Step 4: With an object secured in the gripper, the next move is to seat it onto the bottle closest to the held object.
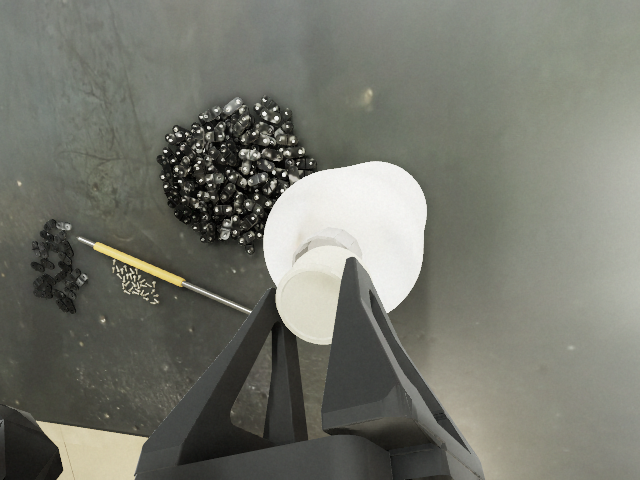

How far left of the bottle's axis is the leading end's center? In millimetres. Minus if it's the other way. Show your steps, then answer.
Leading end at [331, 285], bottle at [322, 267]
Gap along the axis ≈ 3.9 mm
Pushed straight on, it lands at [333, 282]
Its miss has a component of 11.4 px right
Scale that way ≈ 2.0 px/mm
Offset = 11.4 / 2.0 = 5.7 mm
Answer: -5.7
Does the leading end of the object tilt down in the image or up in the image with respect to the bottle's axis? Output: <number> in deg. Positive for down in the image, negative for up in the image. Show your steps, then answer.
Leading end at [331, 285]
20 mm back along its center line: [319, 301]
If it were straight, that would be at [320, 300]
The difference has a component of 0.7 px down in the image
At about 2.19 px/mm, that's 0.7 / 2.19 = 0.3 mm
Its rear end leans asin(0.3 / 20) = 1° that way, so its leading end points up in the image
Answer: -1
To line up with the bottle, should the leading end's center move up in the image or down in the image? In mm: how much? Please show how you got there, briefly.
Leading end at [331, 285], bottle at [322, 267]
Gap along the axis ≈ 3.9 mm
Pushed straight on, it lands at [333, 282]
Its miss has a component of 13.8 px down in the image
Scale that way ≈ 1.95 px/mm
Offset = 13.8 / 1.95 = 7.1 mm
Answer: Up, 7.1 mm
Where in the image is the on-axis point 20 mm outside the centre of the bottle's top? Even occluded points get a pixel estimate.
[310, 280]
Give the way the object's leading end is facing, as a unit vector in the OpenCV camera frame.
[0.30, -0.23, 0.93]
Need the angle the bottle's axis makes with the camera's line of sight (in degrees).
23°
